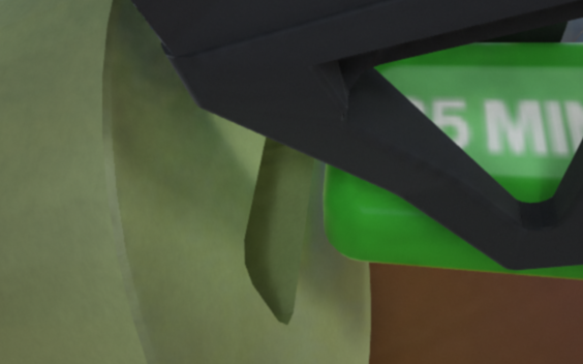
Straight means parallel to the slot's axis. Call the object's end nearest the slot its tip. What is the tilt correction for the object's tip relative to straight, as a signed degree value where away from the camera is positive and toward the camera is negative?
+14.0°
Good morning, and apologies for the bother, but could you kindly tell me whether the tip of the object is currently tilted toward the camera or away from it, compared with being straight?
Toward
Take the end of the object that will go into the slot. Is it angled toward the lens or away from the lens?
Toward the lens
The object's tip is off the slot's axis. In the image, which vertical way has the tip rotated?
Up
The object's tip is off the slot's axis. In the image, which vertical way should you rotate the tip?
Down
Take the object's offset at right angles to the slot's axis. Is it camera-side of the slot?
No.
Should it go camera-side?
Yes.
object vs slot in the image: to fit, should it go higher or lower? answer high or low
low
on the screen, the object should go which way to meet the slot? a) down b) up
a
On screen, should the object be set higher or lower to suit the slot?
lower
